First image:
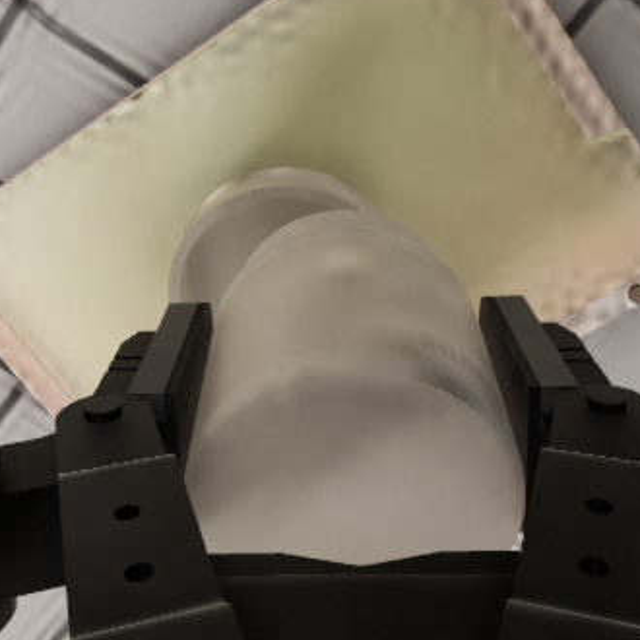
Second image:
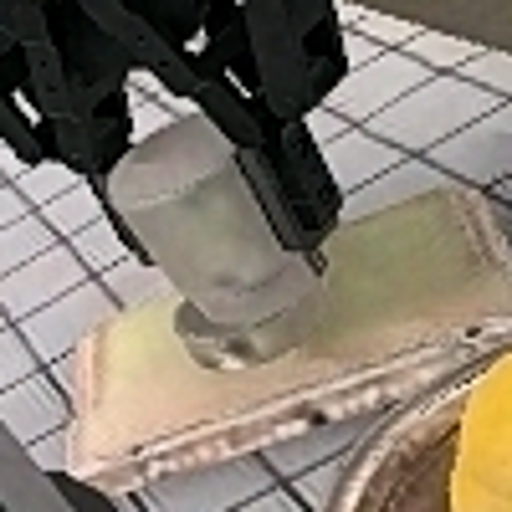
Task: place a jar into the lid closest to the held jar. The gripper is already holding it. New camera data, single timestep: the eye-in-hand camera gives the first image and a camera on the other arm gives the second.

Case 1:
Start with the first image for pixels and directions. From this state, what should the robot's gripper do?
Tilt the jar's rear end 4.6° toward the camera, pivoting on its leading end. Shift the jar 11.3 mm left and 0.6 mm away from the camera. Then push it straight in.
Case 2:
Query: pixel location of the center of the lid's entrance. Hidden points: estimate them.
[285, 298]
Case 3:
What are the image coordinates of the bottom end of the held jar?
[343, 308]
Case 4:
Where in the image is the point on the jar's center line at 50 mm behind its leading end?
[353, 494]
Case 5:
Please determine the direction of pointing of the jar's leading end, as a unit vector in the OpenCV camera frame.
[0.02, -0.38, 0.92]
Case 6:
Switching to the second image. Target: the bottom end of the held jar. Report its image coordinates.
[263, 280]
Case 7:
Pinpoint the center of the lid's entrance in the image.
[240, 296]
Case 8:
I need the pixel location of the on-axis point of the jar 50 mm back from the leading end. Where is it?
[179, 163]
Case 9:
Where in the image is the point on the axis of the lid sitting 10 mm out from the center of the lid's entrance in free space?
[225, 272]
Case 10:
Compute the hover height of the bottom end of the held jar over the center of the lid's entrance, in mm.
5.6 mm
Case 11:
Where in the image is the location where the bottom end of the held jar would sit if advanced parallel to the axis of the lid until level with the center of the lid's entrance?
[271, 294]
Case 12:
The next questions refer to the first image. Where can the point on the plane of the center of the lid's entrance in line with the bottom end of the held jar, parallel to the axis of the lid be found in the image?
[342, 296]
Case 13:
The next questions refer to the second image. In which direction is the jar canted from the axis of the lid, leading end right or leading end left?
Right
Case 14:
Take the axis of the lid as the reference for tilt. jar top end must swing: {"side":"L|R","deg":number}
{"side":"R","deg":3.2}
